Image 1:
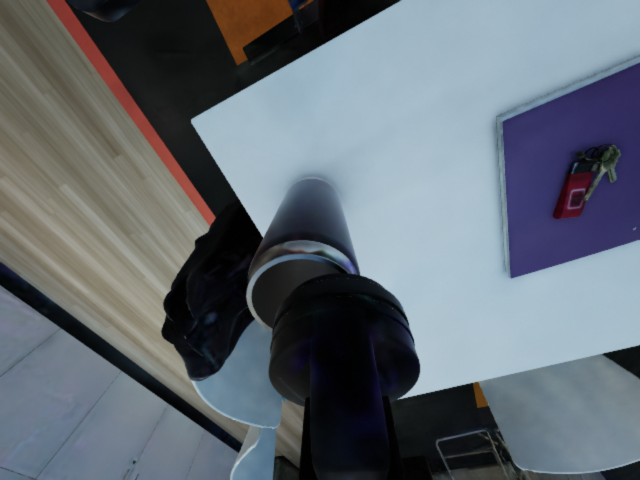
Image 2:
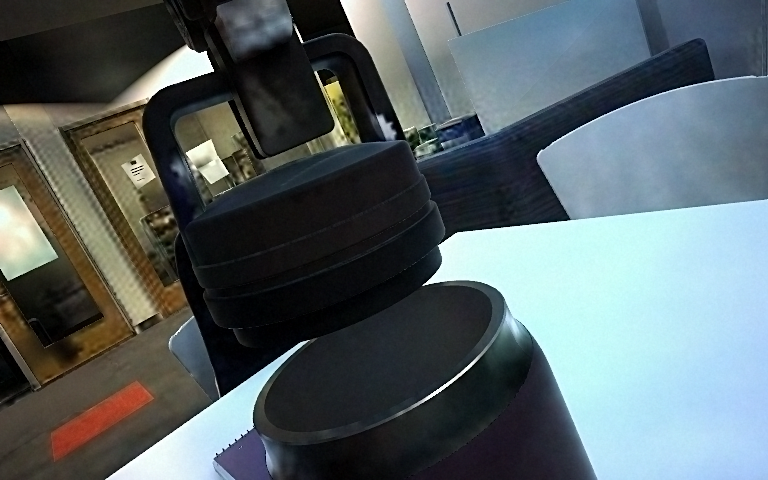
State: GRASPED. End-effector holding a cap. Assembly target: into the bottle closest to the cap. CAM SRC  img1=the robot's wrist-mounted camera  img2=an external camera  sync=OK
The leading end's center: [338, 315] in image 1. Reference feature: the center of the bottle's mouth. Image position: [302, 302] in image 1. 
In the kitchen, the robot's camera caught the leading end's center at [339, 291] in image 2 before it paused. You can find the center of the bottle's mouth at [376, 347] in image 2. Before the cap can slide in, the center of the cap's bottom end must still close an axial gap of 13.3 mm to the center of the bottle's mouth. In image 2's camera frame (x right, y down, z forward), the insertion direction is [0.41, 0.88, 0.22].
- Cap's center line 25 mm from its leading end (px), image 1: [341, 353]
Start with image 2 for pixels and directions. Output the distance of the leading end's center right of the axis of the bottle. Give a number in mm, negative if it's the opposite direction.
-2.3
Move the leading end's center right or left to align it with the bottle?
Right
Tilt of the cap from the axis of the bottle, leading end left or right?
Left
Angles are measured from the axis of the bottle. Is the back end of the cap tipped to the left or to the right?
right
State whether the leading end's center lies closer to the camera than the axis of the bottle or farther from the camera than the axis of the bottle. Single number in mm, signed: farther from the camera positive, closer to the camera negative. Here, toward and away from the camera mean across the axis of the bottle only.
23.4
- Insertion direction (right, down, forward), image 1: [0.00, -0.46, 0.89]
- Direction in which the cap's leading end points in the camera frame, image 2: [0.34, 0.92, 0.21]
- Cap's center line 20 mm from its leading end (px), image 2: [317, 234]
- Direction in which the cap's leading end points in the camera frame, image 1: [0.00, -0.53, 0.85]
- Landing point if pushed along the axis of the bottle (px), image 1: [337, 300]
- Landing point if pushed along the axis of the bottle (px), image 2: [357, 326]
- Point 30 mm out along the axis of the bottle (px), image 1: [299, 339]
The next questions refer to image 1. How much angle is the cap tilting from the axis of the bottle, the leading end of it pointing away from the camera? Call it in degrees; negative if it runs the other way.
-4
